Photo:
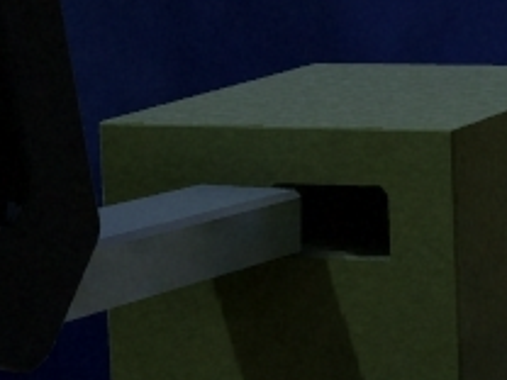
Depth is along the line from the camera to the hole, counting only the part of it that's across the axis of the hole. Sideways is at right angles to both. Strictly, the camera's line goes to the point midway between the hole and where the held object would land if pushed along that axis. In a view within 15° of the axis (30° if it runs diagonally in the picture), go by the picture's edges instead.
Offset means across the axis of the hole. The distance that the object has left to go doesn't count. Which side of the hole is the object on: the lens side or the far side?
the far side
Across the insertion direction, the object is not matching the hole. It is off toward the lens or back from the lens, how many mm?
Back from the lens, 8 mm.
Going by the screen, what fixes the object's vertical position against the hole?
Bring it lower
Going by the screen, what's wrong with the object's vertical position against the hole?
It's high
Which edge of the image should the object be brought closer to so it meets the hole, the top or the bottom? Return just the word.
bottom
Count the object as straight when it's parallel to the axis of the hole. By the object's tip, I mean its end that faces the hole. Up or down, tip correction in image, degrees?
Up 3°
